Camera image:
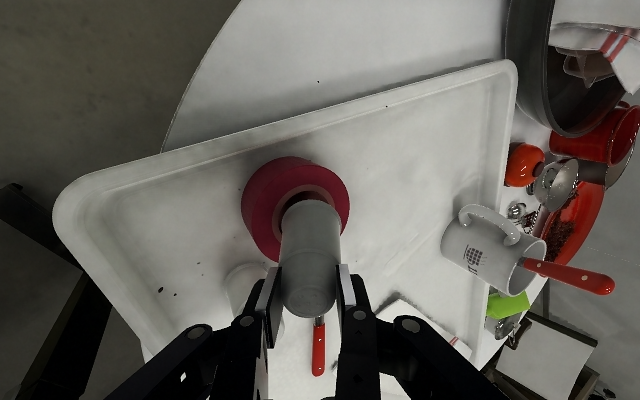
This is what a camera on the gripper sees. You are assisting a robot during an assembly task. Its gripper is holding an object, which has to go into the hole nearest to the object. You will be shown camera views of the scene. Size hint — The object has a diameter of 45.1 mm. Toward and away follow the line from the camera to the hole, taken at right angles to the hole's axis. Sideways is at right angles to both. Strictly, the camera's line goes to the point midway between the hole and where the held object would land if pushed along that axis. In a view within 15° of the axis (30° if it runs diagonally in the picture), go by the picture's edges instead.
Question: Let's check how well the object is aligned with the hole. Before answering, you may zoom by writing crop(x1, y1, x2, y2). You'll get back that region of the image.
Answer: crop(230, 130, 440, 340)
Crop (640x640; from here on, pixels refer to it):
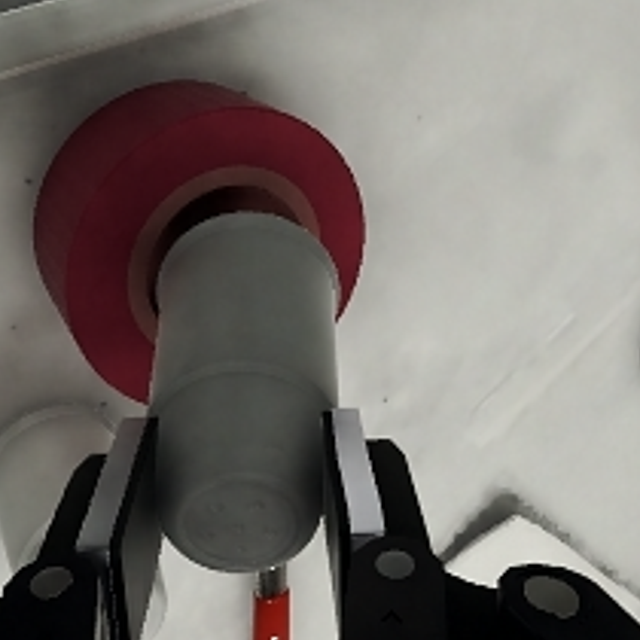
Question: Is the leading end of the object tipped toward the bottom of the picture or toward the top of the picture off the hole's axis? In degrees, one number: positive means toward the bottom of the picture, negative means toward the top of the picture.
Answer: -24
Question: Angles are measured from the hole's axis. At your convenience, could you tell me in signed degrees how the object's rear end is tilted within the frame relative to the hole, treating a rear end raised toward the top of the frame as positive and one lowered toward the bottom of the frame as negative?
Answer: -24°
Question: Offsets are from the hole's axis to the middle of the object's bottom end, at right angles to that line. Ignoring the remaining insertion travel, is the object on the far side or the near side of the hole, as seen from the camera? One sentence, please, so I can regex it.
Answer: It is on the near side.
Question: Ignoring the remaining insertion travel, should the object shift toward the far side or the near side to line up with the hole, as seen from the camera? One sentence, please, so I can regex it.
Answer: It should shift toward the far side.
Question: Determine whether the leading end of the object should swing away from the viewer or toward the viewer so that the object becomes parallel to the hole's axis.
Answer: Toward
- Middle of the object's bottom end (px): (248, 291)
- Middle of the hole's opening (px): (229, 267)
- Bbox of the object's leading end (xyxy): [158, 210, 338, 364]
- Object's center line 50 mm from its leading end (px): (243, 431)
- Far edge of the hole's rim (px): (279, 313)
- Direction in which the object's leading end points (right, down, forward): [-0.01, -0.45, 0.89]
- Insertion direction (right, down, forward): [-0.47, -0.32, 0.83]
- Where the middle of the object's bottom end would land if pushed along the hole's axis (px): (222, 267)
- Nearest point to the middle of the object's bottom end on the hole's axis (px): (255, 291)
